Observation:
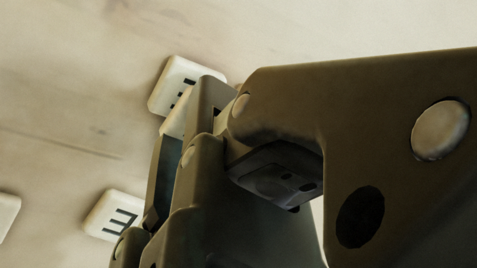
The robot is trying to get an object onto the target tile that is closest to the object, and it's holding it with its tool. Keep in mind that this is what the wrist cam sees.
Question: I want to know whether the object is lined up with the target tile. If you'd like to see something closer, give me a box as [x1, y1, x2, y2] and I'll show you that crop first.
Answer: [110, 0, 290, 180]
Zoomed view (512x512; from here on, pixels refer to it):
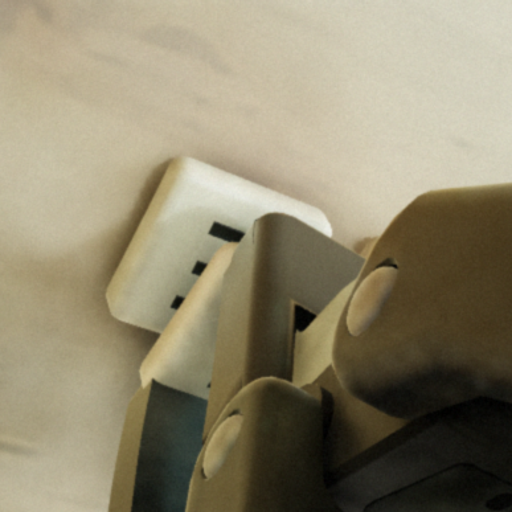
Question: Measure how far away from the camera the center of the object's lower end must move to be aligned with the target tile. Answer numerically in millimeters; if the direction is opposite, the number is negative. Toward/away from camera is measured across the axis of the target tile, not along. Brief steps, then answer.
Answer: Leading end at [256, 335], target tile at [223, 274]
Gap along the axis ≈ 7.5 mm
Pushed straight on, it lands at [242, 300]
Its miss has a component of 31.2 px away from the camera
Scale that way ≈ 7.89 px/mm
Offset = 31.2 / 7.89 = 4.0 mm
=> -4.0
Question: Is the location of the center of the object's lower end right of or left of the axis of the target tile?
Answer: right
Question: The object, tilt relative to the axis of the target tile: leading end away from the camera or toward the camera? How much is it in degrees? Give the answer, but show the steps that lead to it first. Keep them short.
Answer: If it were straight, the object would be seen about 34° from end-on
It's seen about 40° from end-on
Its back end leans 40 - 34 = 6° away from the camera, so its leading end points toward the camera
=> toward, 6°
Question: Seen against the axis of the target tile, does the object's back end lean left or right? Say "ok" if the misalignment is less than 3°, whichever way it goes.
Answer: left
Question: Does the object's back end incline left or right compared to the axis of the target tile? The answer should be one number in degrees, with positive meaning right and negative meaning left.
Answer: -4
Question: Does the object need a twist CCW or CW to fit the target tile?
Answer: It needs a 3° twist CCW.
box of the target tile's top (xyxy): [104, 167, 340, 370]
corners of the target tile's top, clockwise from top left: [182, 167], [340, 229], [260, 370], [104, 319]
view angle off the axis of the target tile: 31°
